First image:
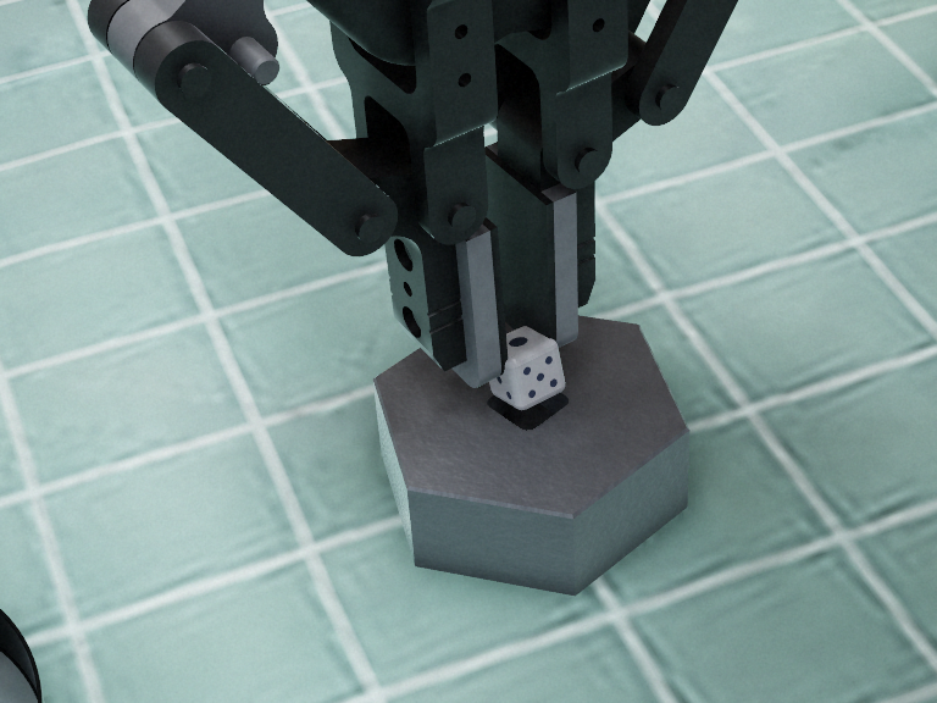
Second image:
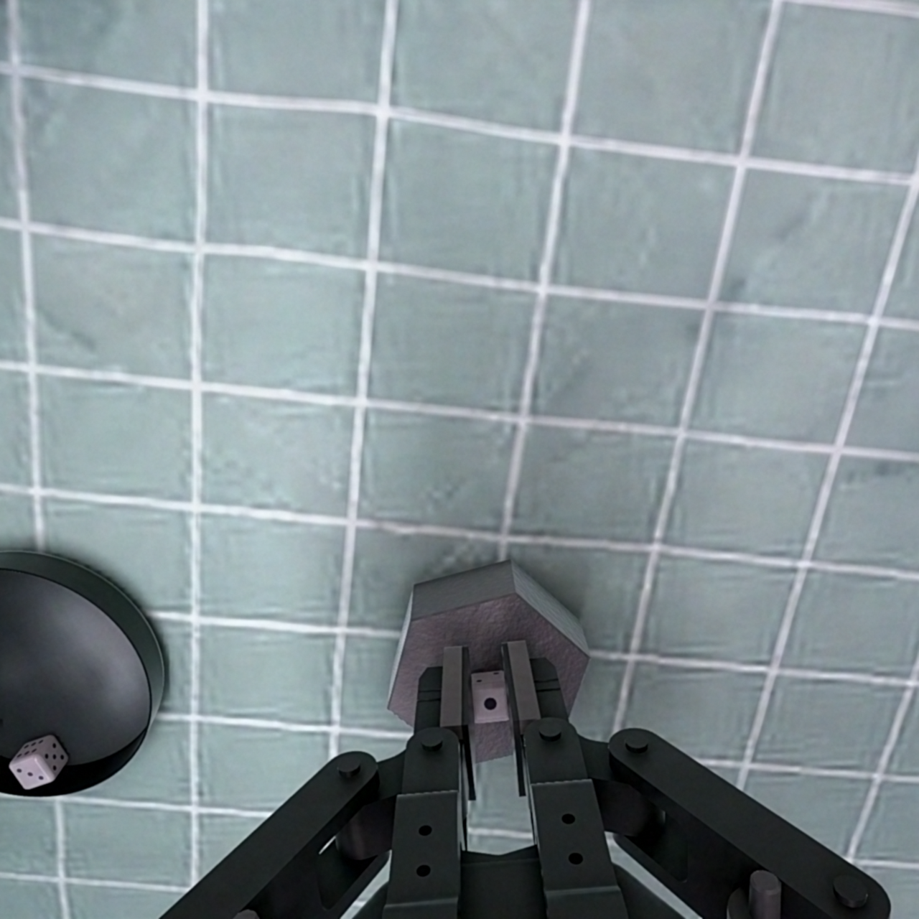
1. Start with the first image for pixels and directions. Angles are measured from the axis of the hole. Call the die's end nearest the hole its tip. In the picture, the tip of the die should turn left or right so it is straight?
left
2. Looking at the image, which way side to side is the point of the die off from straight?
Right
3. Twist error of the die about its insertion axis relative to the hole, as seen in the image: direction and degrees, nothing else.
clockwise 10°
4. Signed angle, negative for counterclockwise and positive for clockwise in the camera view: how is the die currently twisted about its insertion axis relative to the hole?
10°
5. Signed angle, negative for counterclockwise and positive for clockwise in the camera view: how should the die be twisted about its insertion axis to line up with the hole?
-10°
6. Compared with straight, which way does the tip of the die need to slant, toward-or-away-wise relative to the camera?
Away from the camera
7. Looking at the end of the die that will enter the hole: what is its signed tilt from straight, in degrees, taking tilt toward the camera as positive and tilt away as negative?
14°
